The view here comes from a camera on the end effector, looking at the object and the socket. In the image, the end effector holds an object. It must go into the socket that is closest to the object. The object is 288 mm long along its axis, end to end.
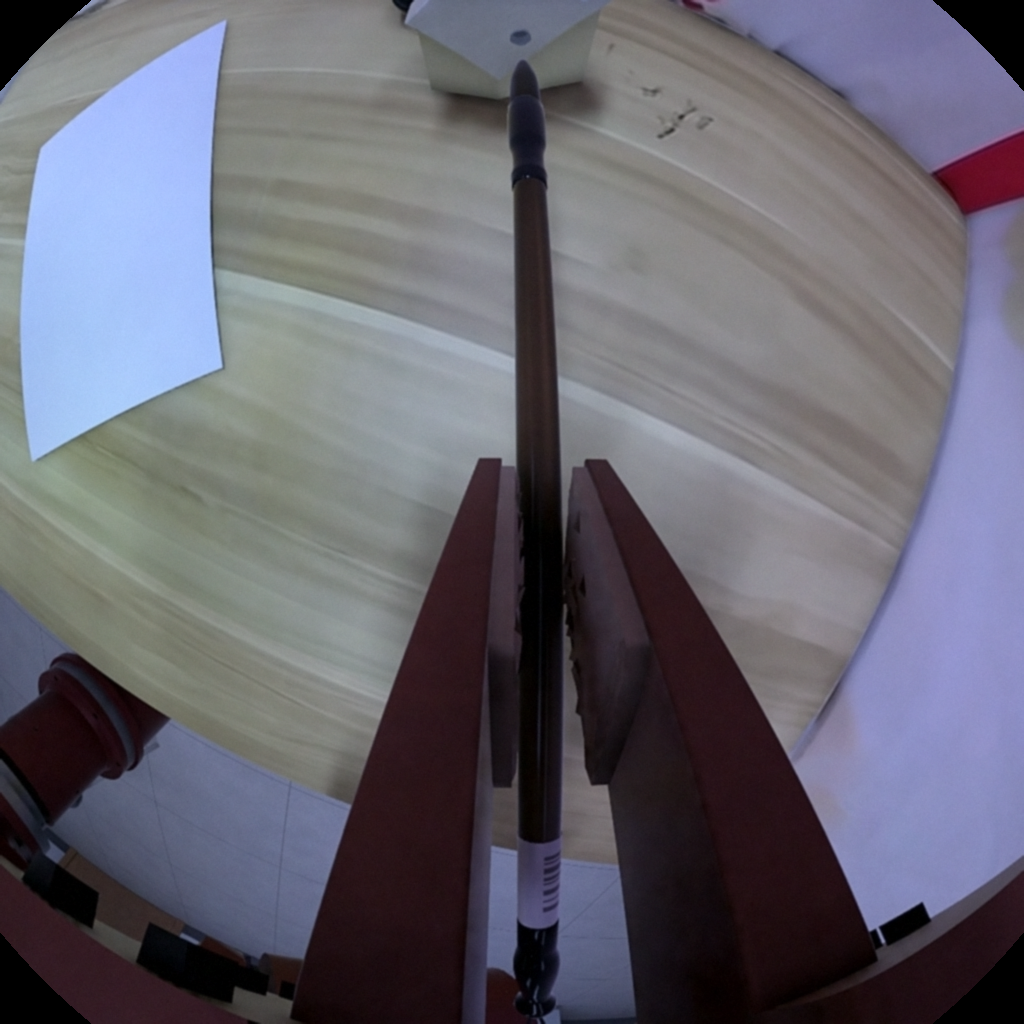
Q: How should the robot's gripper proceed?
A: Tilt the object's rear end 2° right, pivoting on its leading end. Shift the object 0.0087 m away from the camera. Then push it straight in.
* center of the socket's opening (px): [520, 37]
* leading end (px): [522, 59]
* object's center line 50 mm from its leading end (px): [526, 134]
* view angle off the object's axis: 25°
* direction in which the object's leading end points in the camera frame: [-0.01, -0.99, 0.14]
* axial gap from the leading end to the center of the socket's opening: 0.0413 m
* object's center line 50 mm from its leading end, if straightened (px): [535, 136]
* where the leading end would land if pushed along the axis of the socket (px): [515, 20]
